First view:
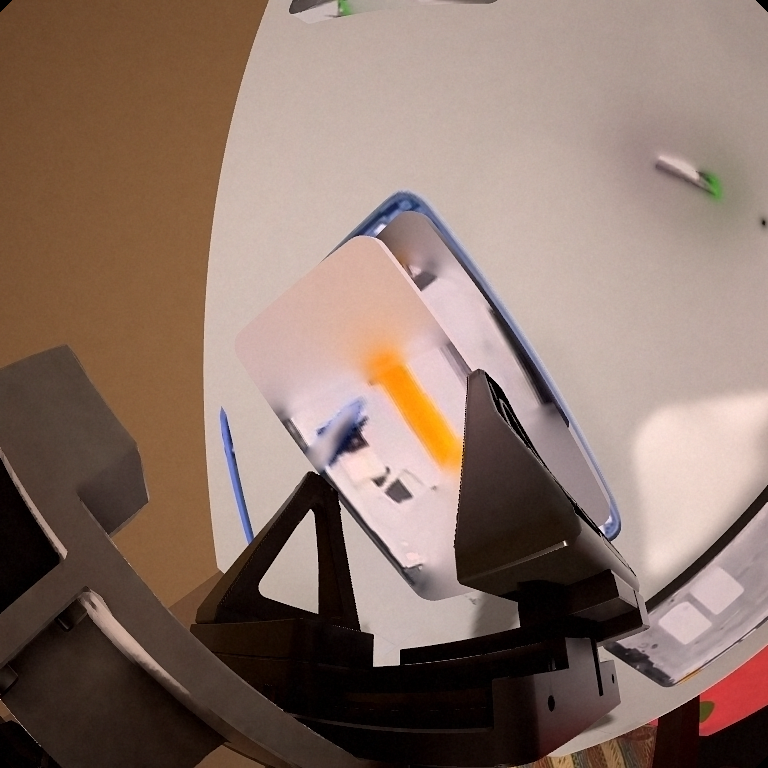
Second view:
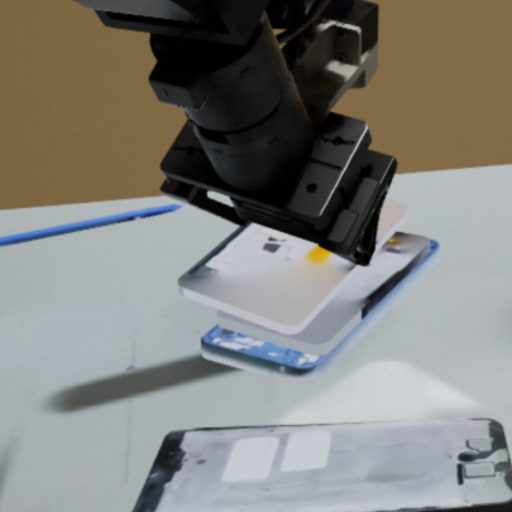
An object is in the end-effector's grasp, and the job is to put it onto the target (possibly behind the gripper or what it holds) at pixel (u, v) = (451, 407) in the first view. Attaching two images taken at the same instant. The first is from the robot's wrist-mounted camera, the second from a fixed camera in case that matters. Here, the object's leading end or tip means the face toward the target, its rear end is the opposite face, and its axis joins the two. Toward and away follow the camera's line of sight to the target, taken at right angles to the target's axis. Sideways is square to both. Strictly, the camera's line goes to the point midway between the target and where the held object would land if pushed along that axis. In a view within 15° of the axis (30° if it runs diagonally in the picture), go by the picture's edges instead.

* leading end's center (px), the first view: (404, 442)
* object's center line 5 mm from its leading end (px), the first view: (399, 448)
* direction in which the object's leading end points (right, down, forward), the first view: [0.36, -0.29, 0.89]
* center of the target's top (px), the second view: (330, 276)
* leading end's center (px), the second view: (301, 249)
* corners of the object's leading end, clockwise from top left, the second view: (171, 293), (306, 177), (417, 210), (295, 338)
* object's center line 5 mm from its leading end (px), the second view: (301, 242)
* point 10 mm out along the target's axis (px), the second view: (329, 261)
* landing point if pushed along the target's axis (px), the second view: (302, 271)
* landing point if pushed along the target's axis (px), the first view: (419, 428)
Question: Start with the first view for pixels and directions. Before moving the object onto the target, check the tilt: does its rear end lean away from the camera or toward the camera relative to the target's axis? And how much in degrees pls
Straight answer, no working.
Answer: toward, 6.0 degrees
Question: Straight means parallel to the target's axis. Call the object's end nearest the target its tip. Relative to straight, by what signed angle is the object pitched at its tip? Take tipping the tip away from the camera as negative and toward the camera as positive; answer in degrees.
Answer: -6.0°
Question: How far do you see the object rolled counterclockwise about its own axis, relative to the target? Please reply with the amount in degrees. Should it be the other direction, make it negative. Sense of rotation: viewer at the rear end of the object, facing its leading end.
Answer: +0.8
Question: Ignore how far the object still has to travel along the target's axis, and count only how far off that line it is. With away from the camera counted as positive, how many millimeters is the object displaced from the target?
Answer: 18 mm
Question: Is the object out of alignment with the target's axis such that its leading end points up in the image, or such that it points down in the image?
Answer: up
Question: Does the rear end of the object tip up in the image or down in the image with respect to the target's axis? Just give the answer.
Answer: down
